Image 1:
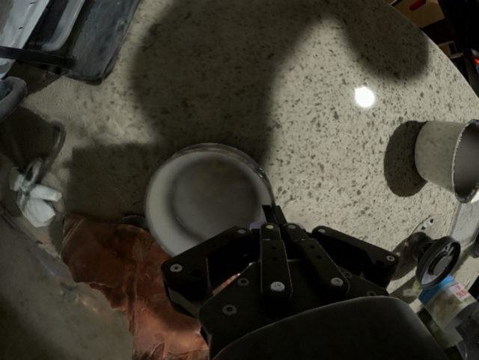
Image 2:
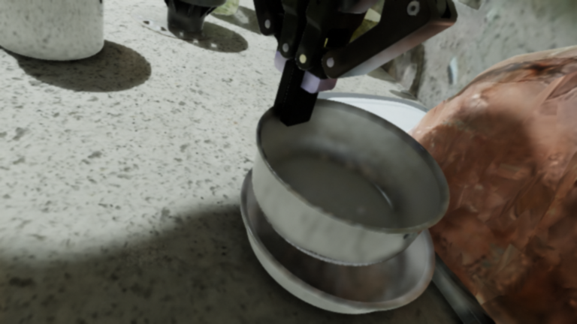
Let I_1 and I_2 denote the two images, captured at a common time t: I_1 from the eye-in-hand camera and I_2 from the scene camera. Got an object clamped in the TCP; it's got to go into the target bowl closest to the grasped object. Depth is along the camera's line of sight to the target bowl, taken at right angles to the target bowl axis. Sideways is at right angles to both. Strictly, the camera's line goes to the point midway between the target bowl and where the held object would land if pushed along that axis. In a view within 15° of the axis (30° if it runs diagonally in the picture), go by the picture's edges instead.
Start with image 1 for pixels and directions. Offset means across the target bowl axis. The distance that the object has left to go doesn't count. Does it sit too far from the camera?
No.

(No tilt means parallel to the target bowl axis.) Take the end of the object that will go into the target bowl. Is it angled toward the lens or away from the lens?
Away from the lens

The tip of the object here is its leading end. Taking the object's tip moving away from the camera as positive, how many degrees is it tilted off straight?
2°

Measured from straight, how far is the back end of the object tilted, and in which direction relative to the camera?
2°, toward the camera
